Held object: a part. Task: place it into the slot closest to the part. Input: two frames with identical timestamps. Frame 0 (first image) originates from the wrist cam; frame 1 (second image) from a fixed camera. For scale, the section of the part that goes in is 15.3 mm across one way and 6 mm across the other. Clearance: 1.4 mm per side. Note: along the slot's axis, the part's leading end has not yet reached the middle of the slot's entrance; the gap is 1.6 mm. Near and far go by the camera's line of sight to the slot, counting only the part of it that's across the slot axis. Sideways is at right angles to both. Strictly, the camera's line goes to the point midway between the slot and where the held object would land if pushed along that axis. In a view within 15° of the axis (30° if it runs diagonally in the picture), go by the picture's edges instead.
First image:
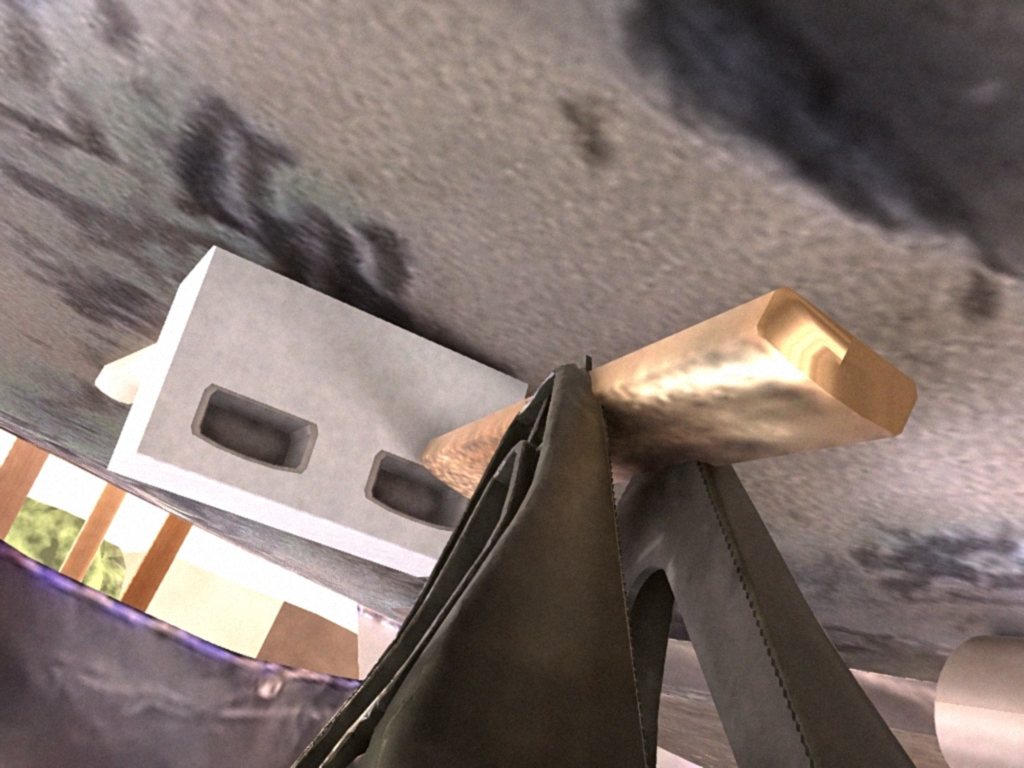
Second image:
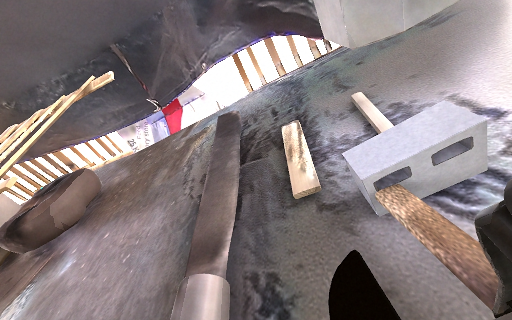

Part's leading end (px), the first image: (458, 472)
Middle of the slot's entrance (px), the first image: (420, 494)
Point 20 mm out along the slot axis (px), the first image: (469, 484)
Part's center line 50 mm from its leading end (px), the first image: (562, 443)
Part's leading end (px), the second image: (387, 191)
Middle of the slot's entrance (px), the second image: (392, 179)
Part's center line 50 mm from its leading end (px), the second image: (477, 266)
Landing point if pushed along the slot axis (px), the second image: (385, 189)
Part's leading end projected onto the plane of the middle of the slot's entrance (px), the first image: (454, 473)
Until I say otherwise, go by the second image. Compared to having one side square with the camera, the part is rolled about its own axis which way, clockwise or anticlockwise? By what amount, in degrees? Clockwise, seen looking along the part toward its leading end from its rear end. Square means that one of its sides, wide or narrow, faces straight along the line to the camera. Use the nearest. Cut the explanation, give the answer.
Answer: Clockwise, 31 deg
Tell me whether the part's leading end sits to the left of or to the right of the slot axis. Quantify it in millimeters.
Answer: Left, 6 mm
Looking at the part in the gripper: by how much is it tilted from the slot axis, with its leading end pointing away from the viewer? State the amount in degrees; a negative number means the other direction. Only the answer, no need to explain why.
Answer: 2
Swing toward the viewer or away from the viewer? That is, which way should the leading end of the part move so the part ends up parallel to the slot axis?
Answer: Toward
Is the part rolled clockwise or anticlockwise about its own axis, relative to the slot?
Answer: Clockwise
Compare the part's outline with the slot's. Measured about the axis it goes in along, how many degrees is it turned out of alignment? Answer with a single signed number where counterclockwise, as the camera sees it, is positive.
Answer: -14 degrees
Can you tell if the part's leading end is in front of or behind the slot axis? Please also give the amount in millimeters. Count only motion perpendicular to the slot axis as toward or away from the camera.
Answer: Behind, 4 mm
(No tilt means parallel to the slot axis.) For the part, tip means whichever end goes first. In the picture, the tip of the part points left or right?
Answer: left
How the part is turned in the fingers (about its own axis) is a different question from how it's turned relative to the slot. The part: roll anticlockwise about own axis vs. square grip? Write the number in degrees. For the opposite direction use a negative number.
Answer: -8
